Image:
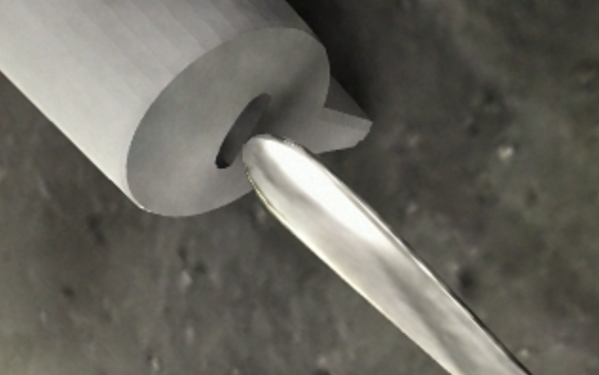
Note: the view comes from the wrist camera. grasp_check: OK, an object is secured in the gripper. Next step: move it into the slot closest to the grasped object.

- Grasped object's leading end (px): (248, 145)
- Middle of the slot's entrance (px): (239, 132)
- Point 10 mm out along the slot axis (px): (290, 185)
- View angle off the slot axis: 63 degrees
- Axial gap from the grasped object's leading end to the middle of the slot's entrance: 1.1 mm
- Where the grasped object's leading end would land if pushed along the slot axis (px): (242, 139)
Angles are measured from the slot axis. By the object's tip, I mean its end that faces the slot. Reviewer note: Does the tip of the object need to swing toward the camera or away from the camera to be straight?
The tip needs to swing 2° toward the camera.
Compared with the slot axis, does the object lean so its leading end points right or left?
Left
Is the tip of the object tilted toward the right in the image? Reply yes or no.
no
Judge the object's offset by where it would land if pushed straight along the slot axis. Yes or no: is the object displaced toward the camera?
No
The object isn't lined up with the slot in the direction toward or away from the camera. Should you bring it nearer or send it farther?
Nearer
